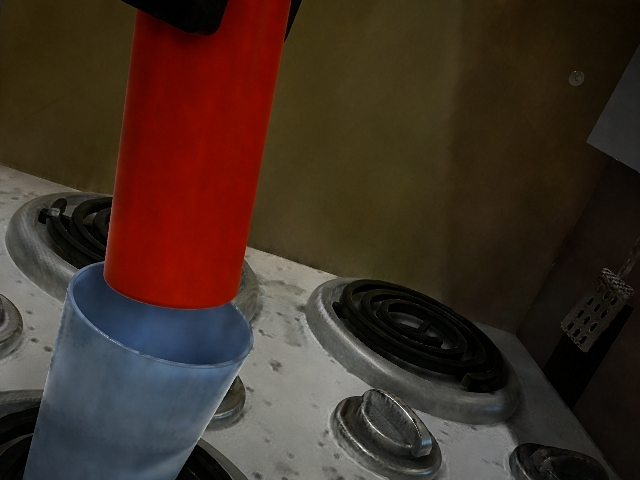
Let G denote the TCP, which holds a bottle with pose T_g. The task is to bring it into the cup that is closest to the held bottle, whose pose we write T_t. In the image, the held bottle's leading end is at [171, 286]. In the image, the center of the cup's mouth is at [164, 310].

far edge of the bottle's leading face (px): [179, 267]
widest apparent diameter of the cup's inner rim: 183 px
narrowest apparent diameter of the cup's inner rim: 86 px
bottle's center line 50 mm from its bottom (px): [202, 86]
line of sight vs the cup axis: 62 deg
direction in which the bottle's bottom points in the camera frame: [-0.19, 0.95, 0.24]
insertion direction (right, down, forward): [-0.38, 0.87, 0.31]
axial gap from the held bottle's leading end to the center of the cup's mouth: 7.1 mm
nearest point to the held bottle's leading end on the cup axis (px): [173, 286]
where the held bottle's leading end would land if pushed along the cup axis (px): [162, 310]
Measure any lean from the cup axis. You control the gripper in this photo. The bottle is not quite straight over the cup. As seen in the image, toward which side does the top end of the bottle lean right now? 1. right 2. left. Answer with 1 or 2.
2
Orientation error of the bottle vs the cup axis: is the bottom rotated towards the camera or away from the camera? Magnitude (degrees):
towards, 6 deg
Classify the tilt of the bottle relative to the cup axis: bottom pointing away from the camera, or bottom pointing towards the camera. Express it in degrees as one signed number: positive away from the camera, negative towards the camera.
-6
